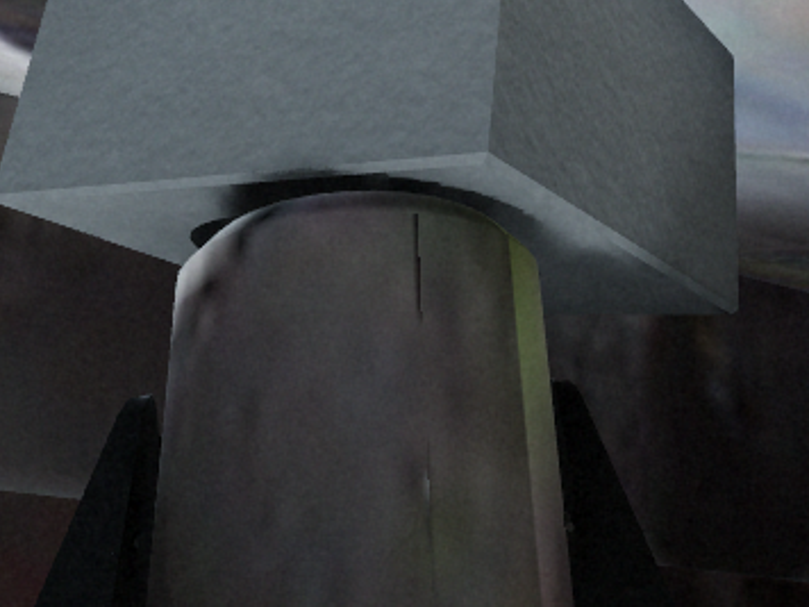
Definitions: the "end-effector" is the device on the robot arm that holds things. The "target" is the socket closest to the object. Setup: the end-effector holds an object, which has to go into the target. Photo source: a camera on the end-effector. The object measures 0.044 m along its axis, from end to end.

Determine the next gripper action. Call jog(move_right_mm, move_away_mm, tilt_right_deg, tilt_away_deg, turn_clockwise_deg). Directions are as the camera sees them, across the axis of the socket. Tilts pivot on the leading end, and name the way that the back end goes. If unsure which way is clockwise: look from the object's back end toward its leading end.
jog(0.5, 16.5, -7, 10, 0)

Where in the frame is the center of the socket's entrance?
(363, 260)

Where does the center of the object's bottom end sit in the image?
(358, 252)

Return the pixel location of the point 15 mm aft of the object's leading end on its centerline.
(358, 471)

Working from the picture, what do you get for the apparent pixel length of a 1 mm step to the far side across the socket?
2.4

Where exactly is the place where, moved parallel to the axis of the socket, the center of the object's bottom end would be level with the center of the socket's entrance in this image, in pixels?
(363, 213)

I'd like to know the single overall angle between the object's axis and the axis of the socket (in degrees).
12
